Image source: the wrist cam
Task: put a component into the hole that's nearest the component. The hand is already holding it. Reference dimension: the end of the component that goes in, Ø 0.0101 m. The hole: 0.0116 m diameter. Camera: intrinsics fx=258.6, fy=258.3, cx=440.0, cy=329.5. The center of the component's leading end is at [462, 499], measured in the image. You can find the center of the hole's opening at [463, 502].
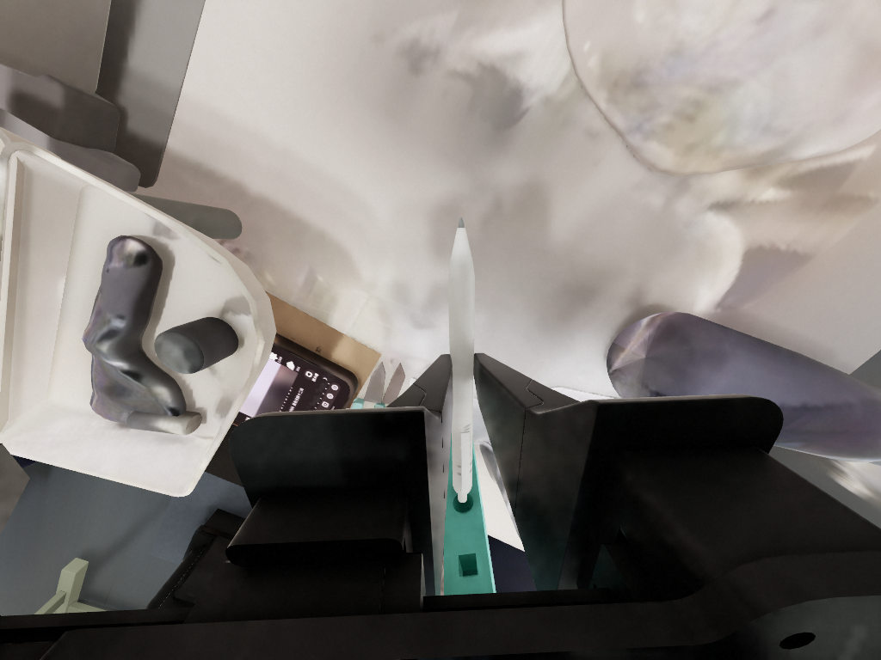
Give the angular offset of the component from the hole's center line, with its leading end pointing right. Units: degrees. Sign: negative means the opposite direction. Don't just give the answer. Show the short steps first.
Leading end at [462, 499]
50 mm back along its center line: [461, 423]
If it were straight, that would be at [444, 424]
The difference has a component of 17.2 px right
At about 2.08 px/mm, that's 17.2 / 2.08 = 8.3 mm
Its back end leans asin(8.3 / 50) = 10° that way, so its leading end points left
So: -10

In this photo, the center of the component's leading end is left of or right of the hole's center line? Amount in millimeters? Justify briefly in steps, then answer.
Leading end at [462, 499], hole at [463, 502]
Gap along the axis ≈ 4.7 mm
Pushed straight in, it lands at [463, 505]
Its miss has a component of 0.1 px right
Scale that way ≈ 1.82 px/mm
Offset = 0.1 / 1.82 = 0.1 mm
So: right, 0.1 mm

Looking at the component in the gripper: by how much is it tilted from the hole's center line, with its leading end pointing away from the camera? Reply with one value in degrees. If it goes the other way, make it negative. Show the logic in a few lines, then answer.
Leading end at [462, 499]
50 mm back along its center line: [461, 423]
If it were straight, that would be at [444, 424]
The difference has a component of 3.1 px closer to the camera
At about 1.37 px/mm, that's 3.1 / 1.37 = 2.3 mm
Its back end leans asin(2.3 / 50) = 3° that way, so its leading end points farther from the camera
So: 3

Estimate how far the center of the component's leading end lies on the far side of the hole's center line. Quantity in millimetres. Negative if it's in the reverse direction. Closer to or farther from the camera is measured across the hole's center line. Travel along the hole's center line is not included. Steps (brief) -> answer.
Leading end at [462, 499], hole at [463, 502]
Gap along the axis ≈ 4.7 mm
Pushed straight in, it lands at [463, 505]
Its miss has a component of 3.2 px closer to the camera
Scale that way ≈ 1.72 px/mm
Offset = 3.2 / 1.72 = 1.9 mm
So: -1.9

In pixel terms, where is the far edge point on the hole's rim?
[460, 493]

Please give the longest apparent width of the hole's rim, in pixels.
21 px

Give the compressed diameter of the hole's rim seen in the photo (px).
20 px

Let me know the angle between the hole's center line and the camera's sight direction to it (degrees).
38 degrees

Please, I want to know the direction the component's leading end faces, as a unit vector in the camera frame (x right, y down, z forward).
[0.03, 0.94, 0.34]

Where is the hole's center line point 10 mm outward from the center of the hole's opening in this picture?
[459, 489]

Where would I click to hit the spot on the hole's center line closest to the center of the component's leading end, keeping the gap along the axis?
[461, 496]
